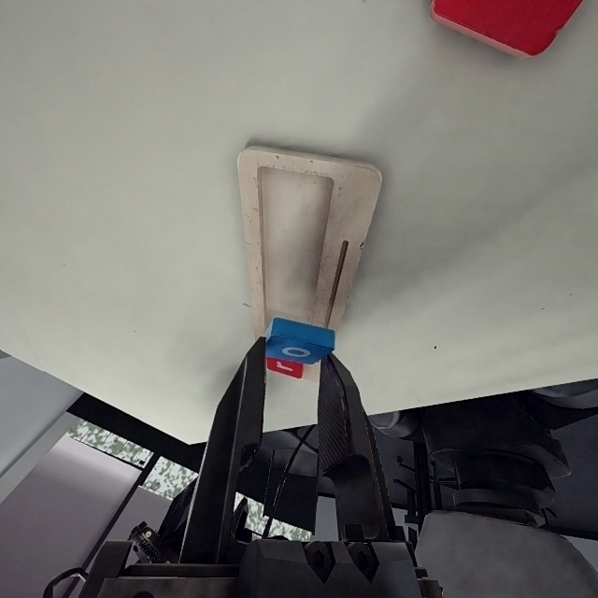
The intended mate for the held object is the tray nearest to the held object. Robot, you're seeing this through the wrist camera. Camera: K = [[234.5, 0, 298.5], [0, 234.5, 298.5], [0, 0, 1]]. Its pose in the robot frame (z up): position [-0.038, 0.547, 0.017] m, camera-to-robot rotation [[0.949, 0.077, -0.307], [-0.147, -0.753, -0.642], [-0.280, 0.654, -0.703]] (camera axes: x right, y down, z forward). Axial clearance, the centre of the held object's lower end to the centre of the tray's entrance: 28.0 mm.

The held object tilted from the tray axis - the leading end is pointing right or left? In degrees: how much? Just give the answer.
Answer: Left, 15°
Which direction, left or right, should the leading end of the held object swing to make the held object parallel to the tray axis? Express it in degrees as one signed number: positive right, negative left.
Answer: 15
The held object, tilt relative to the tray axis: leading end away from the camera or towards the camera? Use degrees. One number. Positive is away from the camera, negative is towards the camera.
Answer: -12
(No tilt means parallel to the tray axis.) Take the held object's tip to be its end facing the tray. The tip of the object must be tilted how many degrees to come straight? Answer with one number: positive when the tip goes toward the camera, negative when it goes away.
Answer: -12°
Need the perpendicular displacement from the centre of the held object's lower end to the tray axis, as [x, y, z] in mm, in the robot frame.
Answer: [-12.5, 8.3, 0.0]
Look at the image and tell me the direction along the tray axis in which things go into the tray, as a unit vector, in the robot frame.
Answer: [0.00, 0.00, -1.00]
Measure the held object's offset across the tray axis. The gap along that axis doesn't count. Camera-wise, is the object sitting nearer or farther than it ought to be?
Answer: farther
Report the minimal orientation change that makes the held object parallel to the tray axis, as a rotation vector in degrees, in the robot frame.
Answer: [-17, -8, 0]
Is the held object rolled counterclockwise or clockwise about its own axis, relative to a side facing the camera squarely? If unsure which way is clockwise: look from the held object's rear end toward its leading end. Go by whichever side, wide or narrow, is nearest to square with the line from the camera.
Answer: Clockwise
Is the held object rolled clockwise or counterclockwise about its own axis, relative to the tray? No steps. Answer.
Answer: Clockwise
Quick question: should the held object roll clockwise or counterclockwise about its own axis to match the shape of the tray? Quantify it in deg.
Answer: Counterclockwise, 18°
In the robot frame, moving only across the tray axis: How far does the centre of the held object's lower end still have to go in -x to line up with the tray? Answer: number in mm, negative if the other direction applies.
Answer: 12.5
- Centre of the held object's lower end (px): [296, 335]
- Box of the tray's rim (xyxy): [255, 164, 335, 356]
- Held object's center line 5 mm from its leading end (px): [295, 344]
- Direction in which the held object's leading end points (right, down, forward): [0.09, -0.85, 0.52]
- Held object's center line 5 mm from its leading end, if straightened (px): [293, 342]
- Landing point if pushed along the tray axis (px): [309, 301]
